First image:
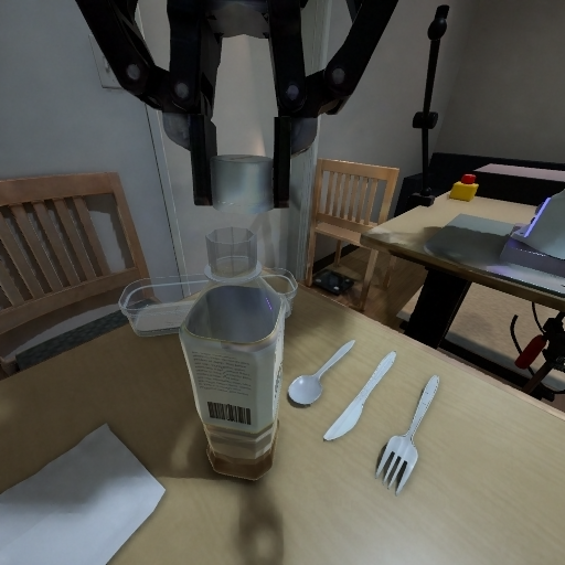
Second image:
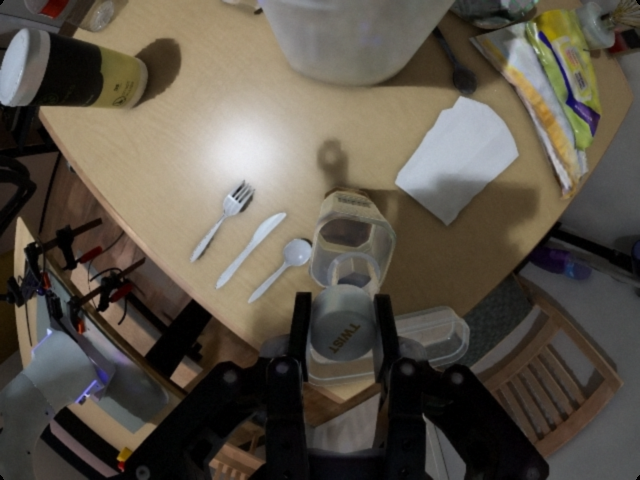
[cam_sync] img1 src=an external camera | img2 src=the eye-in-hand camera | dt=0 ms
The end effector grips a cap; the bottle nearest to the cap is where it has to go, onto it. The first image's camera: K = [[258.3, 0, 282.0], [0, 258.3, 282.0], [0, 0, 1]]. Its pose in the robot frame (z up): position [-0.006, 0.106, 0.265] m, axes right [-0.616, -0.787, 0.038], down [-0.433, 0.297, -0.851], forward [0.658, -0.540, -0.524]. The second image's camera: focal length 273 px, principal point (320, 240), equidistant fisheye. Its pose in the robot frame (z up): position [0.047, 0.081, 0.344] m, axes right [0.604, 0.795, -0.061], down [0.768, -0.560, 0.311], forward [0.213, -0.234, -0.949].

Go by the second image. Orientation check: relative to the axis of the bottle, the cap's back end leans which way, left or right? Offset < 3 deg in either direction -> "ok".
ok

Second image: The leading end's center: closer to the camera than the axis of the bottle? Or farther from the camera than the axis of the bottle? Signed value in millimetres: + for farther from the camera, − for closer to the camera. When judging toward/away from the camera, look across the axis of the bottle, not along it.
2.5

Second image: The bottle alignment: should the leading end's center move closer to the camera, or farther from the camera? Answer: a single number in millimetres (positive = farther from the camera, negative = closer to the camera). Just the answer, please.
-2.5
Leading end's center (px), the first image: (244, 204)
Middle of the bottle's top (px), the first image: (231, 234)
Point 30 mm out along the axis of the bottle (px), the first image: (227, 173)
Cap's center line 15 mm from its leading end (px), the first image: (243, 173)
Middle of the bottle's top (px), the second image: (355, 292)
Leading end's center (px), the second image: (342, 311)
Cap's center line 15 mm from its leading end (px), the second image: (342, 329)
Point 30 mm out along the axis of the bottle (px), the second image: (359, 324)
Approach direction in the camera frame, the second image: [0.06, -0.31, 0.95]
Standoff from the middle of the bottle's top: 15.0 mm
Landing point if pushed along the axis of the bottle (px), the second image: (342, 297)
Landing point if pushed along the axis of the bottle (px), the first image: (245, 232)
